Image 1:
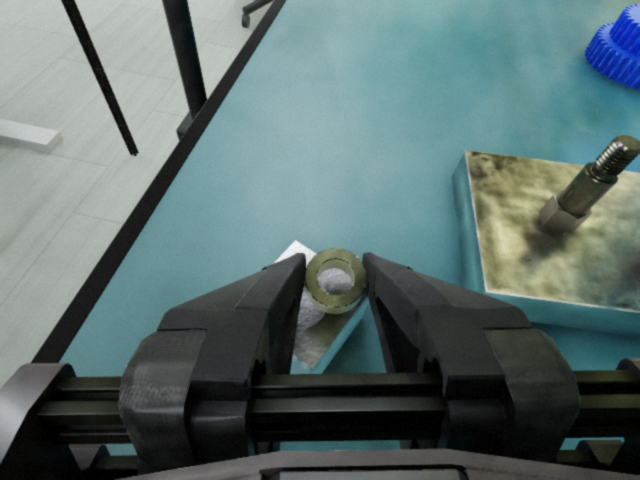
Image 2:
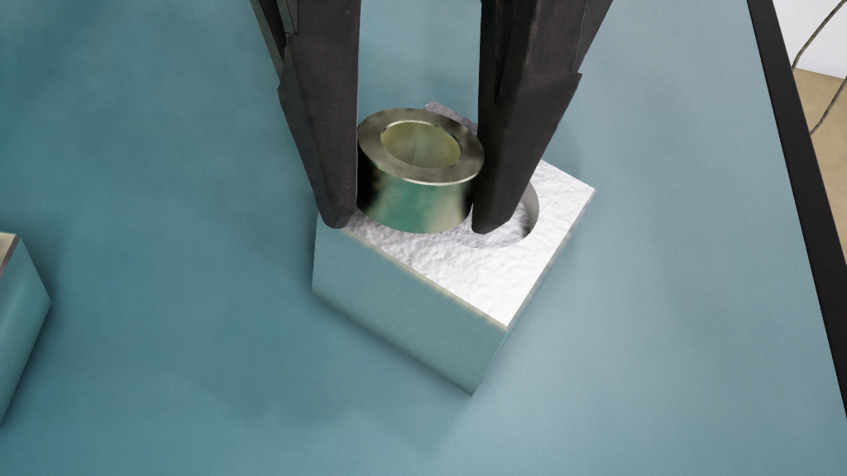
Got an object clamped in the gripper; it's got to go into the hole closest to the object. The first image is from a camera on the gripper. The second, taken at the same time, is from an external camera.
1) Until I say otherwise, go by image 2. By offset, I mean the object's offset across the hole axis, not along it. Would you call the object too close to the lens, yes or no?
Yes
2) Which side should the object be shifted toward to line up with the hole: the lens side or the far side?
the far side
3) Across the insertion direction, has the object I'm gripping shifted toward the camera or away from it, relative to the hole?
It has shifted toward the camera.
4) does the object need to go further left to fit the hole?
no
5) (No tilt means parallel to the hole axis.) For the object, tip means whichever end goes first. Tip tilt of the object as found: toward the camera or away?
As found, the tip is tilted 12.0° toward the camera.
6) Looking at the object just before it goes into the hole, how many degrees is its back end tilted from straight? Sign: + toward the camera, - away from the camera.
-12.0°
